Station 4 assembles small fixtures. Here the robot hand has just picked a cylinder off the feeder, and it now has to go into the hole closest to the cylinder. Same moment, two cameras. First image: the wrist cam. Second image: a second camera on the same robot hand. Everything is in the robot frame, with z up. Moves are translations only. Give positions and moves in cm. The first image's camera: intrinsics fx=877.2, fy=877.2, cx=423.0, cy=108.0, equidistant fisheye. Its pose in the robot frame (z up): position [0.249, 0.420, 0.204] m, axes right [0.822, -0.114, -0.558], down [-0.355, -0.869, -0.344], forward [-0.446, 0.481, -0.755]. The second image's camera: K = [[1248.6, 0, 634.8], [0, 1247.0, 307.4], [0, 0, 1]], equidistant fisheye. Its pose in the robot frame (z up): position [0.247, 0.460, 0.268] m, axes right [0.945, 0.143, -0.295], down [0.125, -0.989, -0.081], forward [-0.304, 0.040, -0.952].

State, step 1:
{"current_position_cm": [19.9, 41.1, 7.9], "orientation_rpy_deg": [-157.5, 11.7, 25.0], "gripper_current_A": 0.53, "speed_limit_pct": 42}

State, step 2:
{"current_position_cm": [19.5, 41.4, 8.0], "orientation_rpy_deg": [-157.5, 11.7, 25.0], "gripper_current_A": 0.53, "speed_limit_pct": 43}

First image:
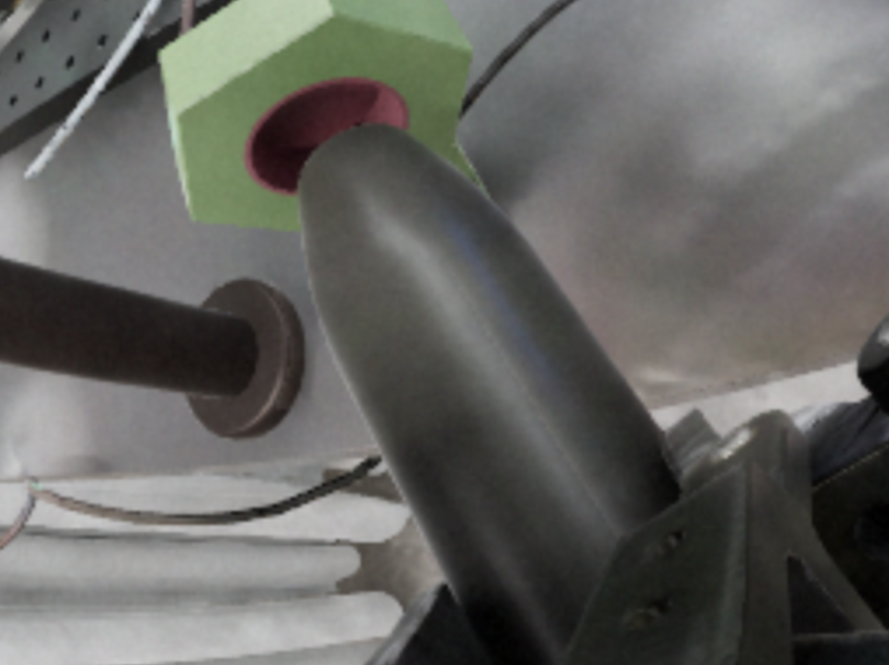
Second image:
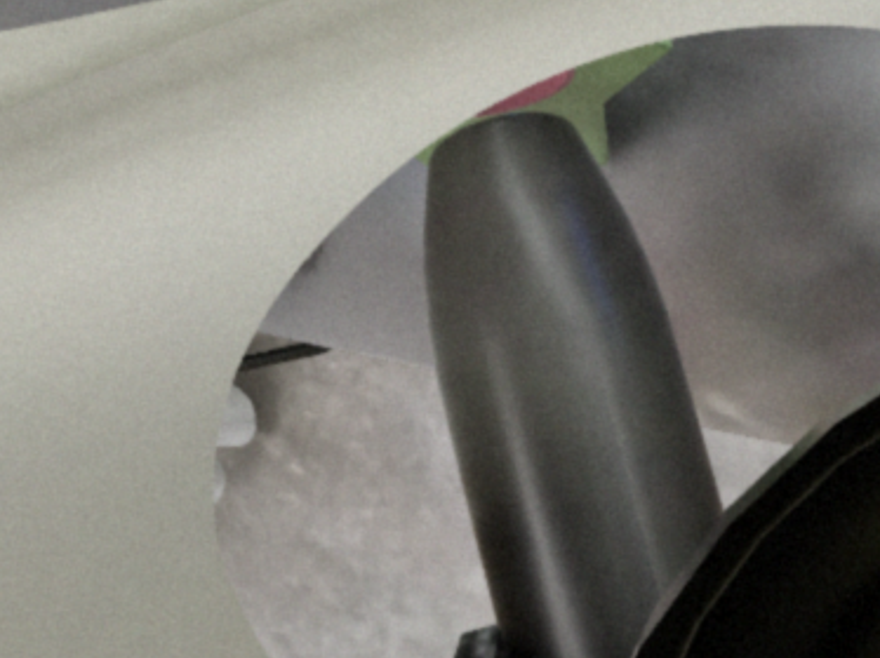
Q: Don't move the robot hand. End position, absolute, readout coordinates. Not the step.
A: [19.5, 41.4, 8.0]

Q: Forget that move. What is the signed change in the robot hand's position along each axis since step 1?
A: [-0.4, 0.3, 0.1]
